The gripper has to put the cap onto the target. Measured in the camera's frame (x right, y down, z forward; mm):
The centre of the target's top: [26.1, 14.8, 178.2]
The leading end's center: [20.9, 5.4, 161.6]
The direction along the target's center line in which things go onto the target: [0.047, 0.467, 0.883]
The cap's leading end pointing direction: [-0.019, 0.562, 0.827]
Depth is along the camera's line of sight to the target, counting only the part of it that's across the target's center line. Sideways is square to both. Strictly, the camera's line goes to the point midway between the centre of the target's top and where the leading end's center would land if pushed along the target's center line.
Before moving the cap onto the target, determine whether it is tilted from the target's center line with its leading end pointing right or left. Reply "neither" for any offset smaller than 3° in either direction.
neither

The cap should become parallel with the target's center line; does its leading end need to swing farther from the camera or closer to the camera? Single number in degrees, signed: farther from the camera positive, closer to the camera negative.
7

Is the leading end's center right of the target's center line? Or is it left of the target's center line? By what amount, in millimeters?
4.3 mm left
